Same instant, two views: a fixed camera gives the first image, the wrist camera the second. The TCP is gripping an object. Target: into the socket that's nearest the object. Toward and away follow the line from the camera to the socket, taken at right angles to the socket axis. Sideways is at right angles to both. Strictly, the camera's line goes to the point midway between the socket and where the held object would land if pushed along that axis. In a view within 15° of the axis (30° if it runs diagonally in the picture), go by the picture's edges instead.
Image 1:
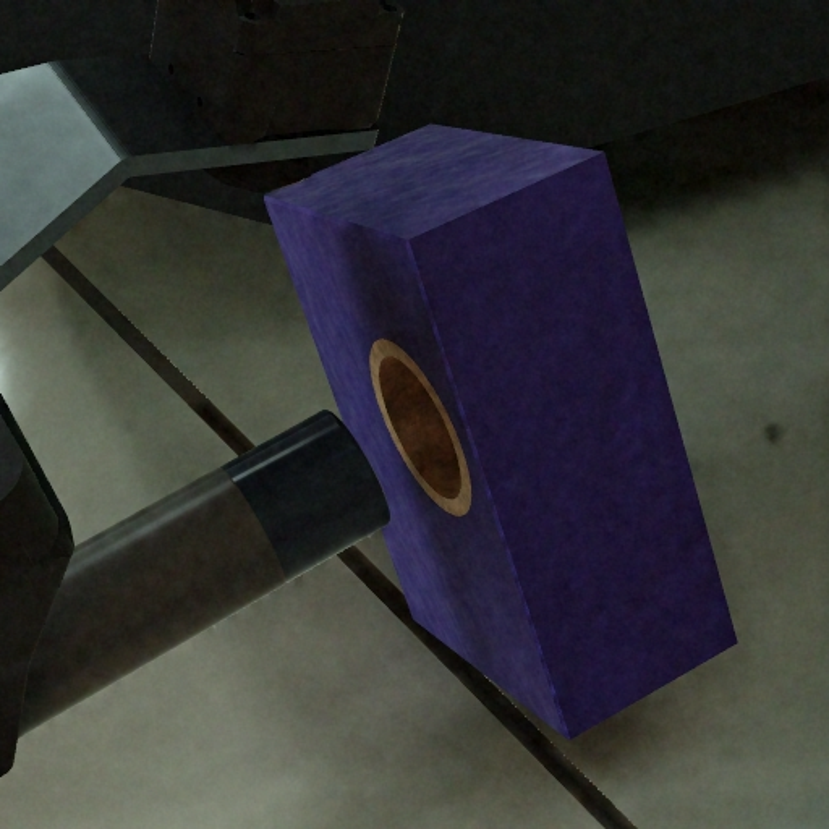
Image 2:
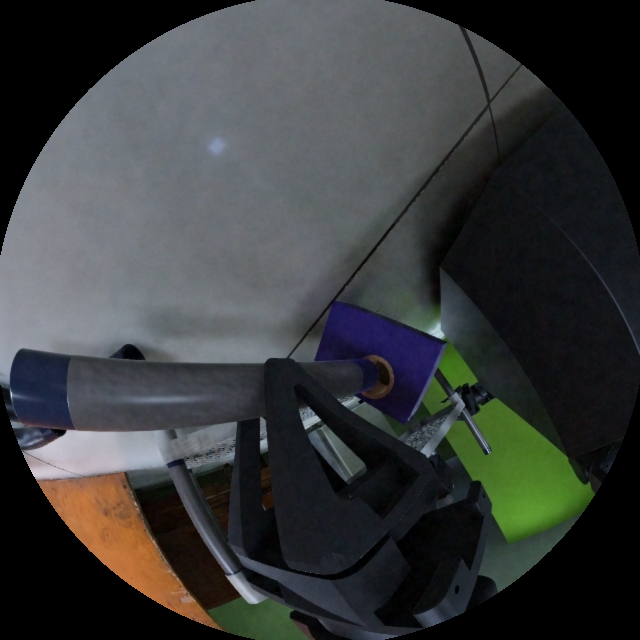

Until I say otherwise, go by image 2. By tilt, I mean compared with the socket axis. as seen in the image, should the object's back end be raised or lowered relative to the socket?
it should be lowered.
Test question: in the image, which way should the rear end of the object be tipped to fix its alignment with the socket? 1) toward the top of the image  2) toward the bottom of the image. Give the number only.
2
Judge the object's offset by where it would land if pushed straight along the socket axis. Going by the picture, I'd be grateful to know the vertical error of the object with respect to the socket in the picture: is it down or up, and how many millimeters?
Up, 4.4 mm
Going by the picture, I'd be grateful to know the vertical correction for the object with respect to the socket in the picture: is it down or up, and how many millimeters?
Down, 4.4 mm
